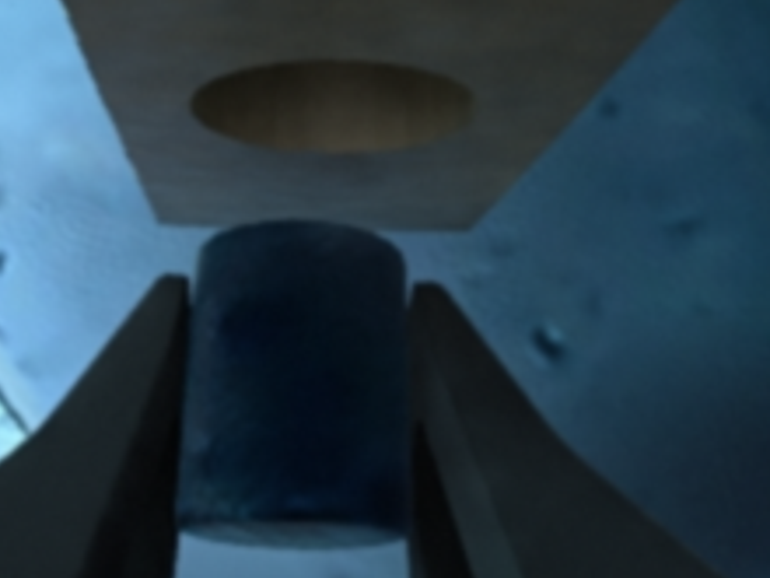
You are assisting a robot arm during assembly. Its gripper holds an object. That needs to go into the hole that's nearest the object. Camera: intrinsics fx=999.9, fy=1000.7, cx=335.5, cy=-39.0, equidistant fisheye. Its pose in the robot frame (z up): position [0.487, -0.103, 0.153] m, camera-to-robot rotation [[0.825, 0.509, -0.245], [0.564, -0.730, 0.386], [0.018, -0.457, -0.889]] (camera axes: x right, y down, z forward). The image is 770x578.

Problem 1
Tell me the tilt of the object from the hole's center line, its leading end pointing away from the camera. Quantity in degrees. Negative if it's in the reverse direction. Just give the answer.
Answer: +13

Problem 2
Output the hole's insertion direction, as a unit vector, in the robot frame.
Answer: [-0.56, 0.83, 0.00]

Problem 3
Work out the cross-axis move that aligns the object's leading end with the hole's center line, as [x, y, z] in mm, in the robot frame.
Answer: [2.8, 1.9, 19.5]

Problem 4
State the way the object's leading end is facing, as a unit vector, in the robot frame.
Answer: [-0.54, 0.81, -0.23]

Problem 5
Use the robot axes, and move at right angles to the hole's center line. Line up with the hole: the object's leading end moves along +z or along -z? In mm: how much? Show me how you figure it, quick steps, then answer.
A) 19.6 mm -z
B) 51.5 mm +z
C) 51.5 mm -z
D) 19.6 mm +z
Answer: Move right ≈ 3.4 mm, along [0.83, 0.56, 0.00]
Move farther from the camera ≈ -19.6 mm, along [0.00, 0.00, -1.00]
z: 3.4 × 0.0 + -19.6 × -1.0 = 19.6 mm
Answer: D

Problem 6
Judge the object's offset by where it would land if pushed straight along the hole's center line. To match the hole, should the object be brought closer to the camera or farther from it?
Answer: Closer

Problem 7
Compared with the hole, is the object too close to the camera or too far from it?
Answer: Too far
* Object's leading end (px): (300, 261)
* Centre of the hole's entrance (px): (334, 113)
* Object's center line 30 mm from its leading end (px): (293, 522)
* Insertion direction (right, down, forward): [0.00, -0.89, 0.46]
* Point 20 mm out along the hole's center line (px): (333, 314)
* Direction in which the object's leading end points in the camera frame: [0.01, -0.76, 0.65]
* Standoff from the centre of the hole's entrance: 11.5 mm
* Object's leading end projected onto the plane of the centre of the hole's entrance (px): (302, 165)
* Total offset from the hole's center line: 19.8 mm
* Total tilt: 13 degrees
